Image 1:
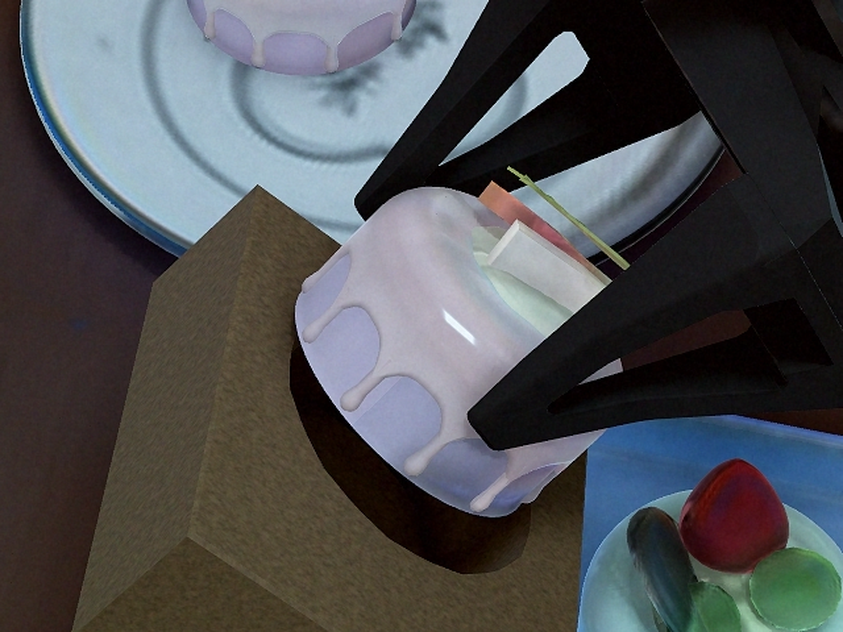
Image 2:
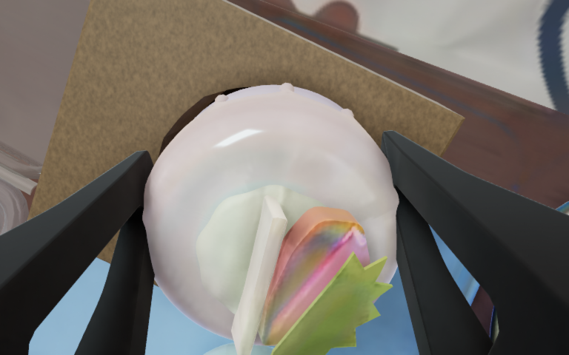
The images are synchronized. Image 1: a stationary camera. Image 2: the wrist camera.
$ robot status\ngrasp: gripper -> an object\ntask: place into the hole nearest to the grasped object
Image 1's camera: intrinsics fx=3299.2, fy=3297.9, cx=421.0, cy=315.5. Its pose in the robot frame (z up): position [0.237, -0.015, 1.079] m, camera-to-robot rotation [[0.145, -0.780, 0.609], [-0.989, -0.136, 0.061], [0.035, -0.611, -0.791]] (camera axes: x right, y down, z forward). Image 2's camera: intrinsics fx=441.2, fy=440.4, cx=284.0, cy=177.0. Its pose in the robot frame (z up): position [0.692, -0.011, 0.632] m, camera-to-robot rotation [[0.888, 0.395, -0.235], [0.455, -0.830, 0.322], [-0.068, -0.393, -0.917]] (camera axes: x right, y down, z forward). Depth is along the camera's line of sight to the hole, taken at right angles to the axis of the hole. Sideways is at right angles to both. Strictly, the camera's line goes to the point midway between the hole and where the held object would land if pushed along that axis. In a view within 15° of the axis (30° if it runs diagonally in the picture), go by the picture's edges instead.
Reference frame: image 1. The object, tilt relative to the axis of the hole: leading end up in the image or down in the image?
Down
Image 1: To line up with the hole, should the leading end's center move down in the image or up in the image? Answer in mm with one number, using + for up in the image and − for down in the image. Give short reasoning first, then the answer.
Leading end at (411, 397), hole at (412, 439)
Gap along the axis ≈ 4.9 mm
Pushed straight in, it lands at (396, 410)
Its miss has a component of 32.5 px up in the image
Scale that way ≈ 4.61 px/mm
Offset = 32.5 / 4.61 = 7.0 mm
So: -7.0
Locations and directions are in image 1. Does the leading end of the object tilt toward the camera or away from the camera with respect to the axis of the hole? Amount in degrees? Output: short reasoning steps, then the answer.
If it were straight, the object would be seen about 58° from end-on
It's seen about 66° from end-on
Its rear end leans 66 - 58 = 8° away from the camera, so its leading end points toward the camera
So: Toward, 8°
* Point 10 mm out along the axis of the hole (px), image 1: (442, 413)
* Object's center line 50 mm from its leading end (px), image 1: (567, 246)
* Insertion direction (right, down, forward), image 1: [-0.65, 0.57, 0.51]
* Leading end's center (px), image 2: (274, 190)
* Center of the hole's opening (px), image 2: (255, 192)
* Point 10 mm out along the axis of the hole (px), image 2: (249, 202)
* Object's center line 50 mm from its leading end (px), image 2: (271, 281)
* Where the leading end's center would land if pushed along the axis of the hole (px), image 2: (276, 186)
